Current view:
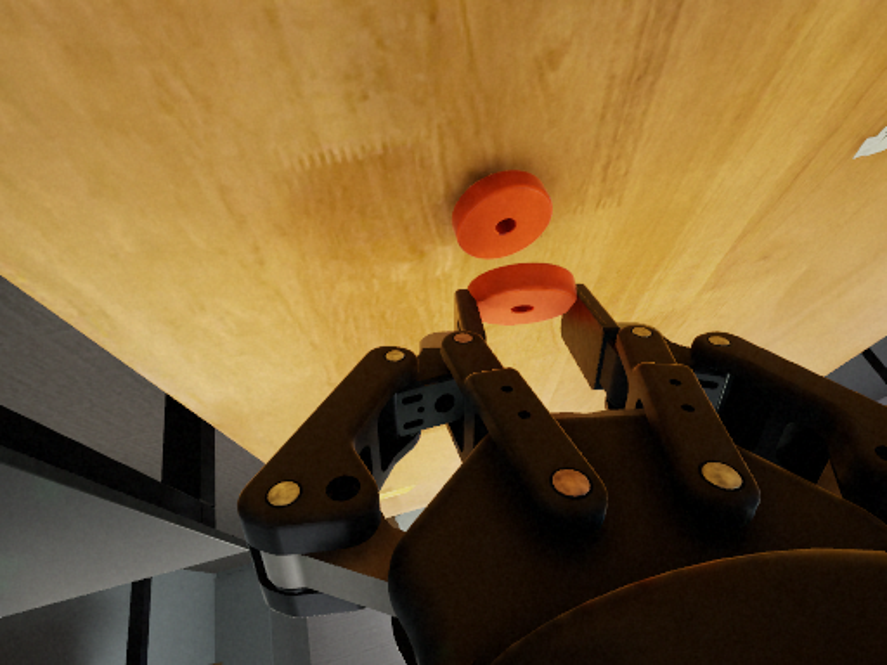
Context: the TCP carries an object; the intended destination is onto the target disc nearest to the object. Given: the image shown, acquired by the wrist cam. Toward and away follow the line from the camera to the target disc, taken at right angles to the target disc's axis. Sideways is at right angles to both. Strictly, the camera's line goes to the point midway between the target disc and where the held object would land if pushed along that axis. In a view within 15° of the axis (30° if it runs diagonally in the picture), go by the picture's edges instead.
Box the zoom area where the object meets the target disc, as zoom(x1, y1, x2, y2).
zoom(390, 110, 640, 360)
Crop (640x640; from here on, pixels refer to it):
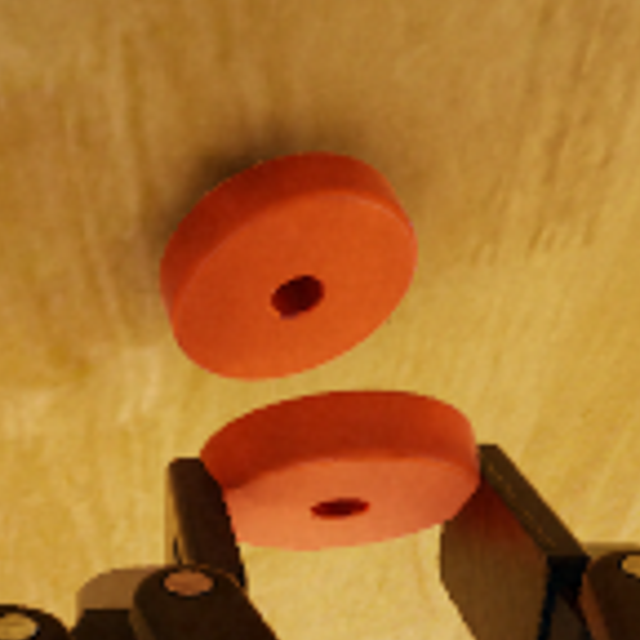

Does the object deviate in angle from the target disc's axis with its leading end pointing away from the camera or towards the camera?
Towards

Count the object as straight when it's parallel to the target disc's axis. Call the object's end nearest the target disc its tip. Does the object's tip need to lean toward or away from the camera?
It needs to lean away from the camera.

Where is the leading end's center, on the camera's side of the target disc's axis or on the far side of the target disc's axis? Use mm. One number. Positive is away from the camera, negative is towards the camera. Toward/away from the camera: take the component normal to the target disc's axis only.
2.7

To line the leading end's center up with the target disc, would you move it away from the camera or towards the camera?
Towards

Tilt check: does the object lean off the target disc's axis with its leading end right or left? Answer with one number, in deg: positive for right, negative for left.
16

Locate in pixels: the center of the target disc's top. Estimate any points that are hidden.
[297, 297]

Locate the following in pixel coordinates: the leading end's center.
[332, 444]

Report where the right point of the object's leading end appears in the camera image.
[472, 421]

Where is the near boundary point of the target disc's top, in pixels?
[262, 213]

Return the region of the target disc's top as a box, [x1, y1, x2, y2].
[174, 195, 419, 383]

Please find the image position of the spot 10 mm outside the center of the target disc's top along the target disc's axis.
[320, 348]

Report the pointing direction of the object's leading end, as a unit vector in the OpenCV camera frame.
[-0.05, -0.96, 0.29]

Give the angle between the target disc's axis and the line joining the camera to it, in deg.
51

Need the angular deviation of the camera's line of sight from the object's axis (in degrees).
68

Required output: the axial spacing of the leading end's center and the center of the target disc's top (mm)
23.9

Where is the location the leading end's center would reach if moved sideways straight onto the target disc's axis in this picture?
[353, 423]

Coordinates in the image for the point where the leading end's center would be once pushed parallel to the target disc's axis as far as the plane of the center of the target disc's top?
[279, 319]
